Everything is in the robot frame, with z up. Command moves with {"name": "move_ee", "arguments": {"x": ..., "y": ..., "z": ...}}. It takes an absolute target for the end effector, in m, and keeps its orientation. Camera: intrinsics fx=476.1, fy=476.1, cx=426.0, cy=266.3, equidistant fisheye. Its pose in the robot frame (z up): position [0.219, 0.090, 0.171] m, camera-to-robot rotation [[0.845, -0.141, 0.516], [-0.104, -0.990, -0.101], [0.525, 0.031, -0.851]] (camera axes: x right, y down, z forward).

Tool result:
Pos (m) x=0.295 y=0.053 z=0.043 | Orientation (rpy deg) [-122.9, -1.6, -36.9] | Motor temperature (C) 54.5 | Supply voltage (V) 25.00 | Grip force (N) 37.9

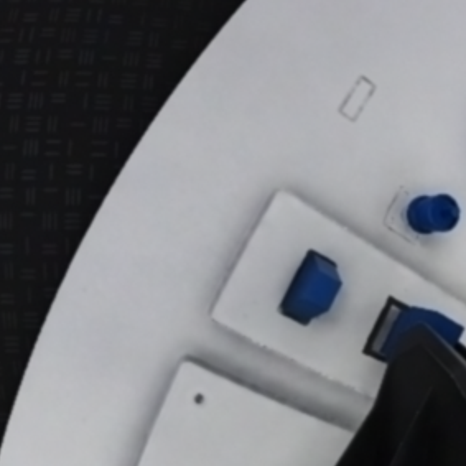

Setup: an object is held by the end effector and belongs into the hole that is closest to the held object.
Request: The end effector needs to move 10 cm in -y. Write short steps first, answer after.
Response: Now at x=0.295 y=0.053 z=0.043
Move by x=0.000 y=-0.100 z=0.000
x: 0.295 + 0.000 = 0.295
y: 0.053 - 0.100 = -0.047
z: 0.043 + 0.000 = 0.043
Answer: {"name": "move_ee", "arguments": {"x": 0.295, "y": -0.047, "z": 0.043}}
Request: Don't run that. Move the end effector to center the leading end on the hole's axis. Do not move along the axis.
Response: {"name": "move_ee", "arguments": {"x": 0.297, "y": 0.053, "z": 0.043}}
